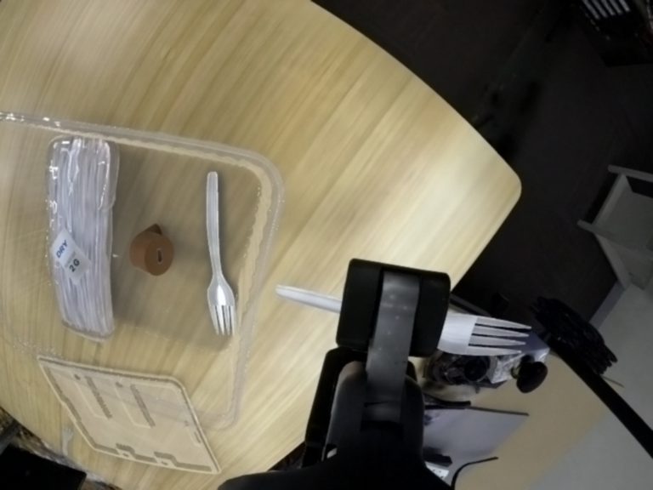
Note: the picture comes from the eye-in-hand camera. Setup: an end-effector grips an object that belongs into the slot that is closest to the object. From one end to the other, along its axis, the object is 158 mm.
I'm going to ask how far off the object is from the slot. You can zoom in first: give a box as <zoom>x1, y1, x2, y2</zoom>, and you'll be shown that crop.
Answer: <zoom>90, 180, 330, 420</zoom>
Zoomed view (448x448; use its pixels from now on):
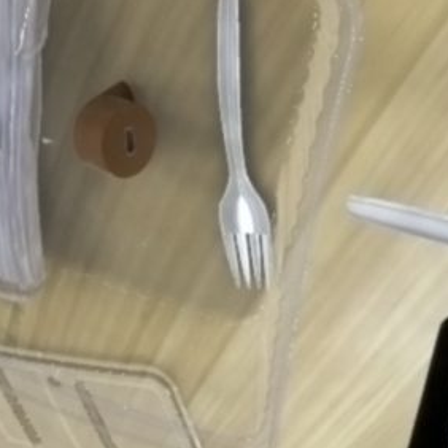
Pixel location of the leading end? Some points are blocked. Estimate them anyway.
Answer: (346, 204)
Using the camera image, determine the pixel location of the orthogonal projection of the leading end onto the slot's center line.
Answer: (349, 206)
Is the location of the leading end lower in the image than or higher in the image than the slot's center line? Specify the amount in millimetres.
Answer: higher, 0.4 mm
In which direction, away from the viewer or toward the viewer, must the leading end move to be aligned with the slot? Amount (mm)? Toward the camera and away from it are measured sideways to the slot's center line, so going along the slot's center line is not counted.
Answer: away, 2.4 mm
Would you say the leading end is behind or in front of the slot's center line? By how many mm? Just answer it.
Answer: in front, 2.4 mm
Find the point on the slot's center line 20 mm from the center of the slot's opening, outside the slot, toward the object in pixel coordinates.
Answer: (159, 150)
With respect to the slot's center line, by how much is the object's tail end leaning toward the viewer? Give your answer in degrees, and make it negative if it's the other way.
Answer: -0.3
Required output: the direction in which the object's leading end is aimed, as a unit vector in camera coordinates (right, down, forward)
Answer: [-0.94, -0.16, 0.29]
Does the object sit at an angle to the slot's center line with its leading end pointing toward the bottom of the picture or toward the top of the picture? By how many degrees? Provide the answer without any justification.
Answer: down, 1.1°
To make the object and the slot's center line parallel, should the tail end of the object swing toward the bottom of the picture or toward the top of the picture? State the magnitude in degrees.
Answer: down, 1.1°
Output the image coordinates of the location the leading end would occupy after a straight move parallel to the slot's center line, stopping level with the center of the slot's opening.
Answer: (126, 138)
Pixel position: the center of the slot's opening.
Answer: (130, 140)
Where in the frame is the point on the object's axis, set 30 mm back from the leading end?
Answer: (428, 223)
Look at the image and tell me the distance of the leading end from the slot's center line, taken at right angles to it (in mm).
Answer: 2.4 mm
